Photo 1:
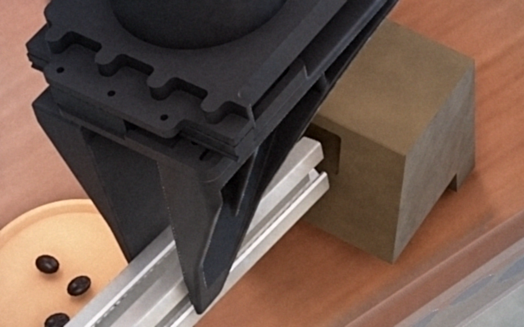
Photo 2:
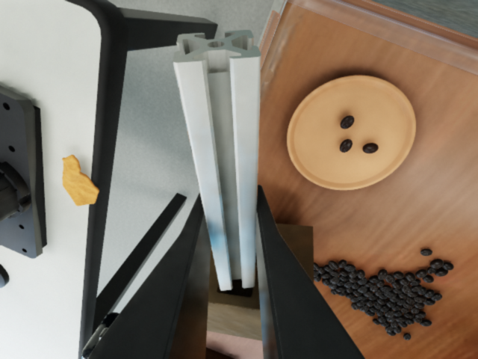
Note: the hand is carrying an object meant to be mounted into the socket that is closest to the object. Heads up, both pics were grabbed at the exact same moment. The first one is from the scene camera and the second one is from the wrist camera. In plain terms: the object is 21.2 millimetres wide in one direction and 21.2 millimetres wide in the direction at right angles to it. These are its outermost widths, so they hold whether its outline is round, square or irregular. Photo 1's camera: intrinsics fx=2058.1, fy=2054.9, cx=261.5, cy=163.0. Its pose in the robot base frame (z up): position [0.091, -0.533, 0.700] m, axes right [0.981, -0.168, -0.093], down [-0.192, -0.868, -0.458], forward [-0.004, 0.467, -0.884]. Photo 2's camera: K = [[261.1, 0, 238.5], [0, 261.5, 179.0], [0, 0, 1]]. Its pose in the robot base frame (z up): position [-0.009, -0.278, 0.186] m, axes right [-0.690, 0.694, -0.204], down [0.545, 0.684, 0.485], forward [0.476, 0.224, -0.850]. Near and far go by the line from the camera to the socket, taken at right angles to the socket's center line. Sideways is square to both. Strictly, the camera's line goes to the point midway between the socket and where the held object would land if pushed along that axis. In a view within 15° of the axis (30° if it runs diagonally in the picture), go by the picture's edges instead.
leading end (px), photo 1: [300, 157]
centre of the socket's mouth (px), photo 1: [311, 143]
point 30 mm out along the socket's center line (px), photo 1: [266, 202]
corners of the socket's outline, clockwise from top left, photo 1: [285, 109], [341, 137], [338, 176], [283, 148]
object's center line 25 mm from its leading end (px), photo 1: [256, 200]
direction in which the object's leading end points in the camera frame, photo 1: [0.60, -0.59, 0.54]
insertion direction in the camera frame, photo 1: [0.52, -0.68, 0.52]
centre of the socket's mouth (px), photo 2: [237, 278]
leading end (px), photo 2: [235, 272]
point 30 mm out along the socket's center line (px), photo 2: [231, 250]
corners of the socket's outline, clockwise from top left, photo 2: [224, 261], [256, 264], [251, 297], [216, 292]
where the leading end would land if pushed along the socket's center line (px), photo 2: [237, 278]
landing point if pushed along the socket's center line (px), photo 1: [311, 142]

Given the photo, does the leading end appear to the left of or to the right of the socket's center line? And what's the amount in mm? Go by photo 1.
0.1 mm left

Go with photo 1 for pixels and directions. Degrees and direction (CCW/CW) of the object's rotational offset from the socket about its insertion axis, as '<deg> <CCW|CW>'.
17 CCW

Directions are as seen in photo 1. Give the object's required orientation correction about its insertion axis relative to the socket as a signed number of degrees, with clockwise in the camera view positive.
17°

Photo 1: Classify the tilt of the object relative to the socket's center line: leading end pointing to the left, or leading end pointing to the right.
right

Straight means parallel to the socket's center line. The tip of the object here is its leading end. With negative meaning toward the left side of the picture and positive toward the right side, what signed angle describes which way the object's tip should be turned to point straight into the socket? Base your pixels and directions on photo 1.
-7°

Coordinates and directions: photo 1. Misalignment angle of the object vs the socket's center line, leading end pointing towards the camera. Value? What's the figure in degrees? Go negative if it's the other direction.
-2

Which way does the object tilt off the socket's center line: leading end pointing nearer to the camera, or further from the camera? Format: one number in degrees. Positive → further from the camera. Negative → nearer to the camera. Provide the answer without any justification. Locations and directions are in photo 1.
2

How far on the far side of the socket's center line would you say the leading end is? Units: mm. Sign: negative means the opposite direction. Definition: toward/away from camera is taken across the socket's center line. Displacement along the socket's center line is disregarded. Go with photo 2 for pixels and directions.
-0.2

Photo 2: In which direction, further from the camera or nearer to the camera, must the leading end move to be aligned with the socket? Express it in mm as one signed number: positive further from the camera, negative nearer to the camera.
0.2
